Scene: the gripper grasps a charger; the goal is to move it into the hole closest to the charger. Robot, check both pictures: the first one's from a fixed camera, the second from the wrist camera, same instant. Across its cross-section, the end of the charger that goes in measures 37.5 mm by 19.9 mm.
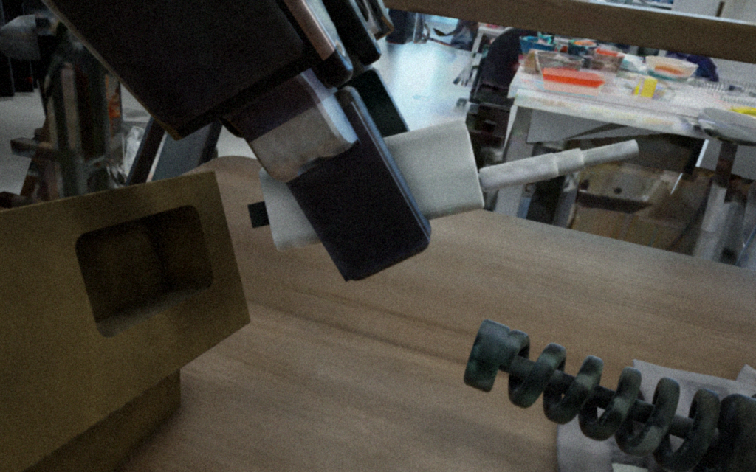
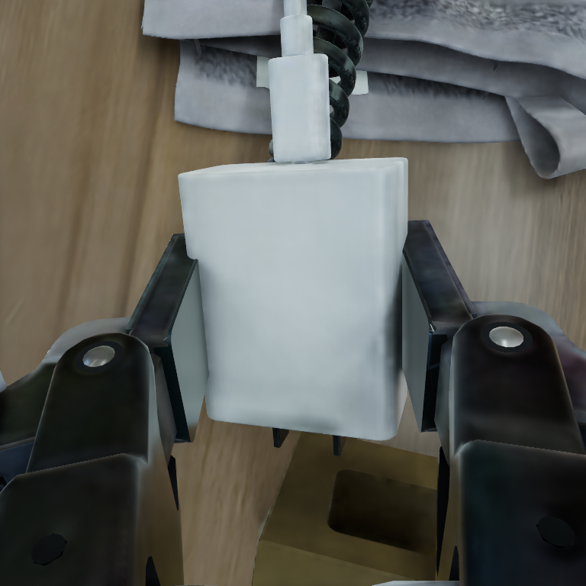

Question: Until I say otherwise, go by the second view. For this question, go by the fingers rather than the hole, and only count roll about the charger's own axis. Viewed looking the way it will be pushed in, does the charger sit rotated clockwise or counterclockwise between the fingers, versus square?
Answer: clockwise
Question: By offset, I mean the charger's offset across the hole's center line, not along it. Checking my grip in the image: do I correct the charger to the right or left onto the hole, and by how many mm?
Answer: Right, 25 mm
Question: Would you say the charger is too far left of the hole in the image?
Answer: Yes
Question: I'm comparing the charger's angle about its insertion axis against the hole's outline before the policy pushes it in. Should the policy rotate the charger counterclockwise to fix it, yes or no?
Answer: Yes.
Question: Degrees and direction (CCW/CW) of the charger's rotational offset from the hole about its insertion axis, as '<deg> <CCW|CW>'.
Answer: 7 CW
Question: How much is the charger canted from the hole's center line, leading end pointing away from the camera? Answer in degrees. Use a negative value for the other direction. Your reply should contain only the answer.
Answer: 3
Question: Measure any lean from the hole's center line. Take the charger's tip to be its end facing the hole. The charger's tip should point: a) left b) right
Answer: a
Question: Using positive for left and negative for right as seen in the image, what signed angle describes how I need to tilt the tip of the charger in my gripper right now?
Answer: 11°
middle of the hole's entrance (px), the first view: (154, 264)
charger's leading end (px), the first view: (260, 215)
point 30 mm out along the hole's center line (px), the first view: (266, 248)
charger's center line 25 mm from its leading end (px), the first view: (352, 194)
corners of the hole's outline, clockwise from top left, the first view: (70, 236), (195, 202), (216, 285), (101, 342)
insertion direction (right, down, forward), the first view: [-0.92, 0.13, 0.36]
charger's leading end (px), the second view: (310, 444)
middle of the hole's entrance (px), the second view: (422, 516)
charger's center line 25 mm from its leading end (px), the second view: (303, 330)
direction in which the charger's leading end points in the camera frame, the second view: [0.06, 0.95, 0.29]
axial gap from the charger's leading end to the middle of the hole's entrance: 14 mm
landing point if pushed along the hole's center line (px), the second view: (301, 501)
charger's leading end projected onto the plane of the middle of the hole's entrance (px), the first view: (215, 223)
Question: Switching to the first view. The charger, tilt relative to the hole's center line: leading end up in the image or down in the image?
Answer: down
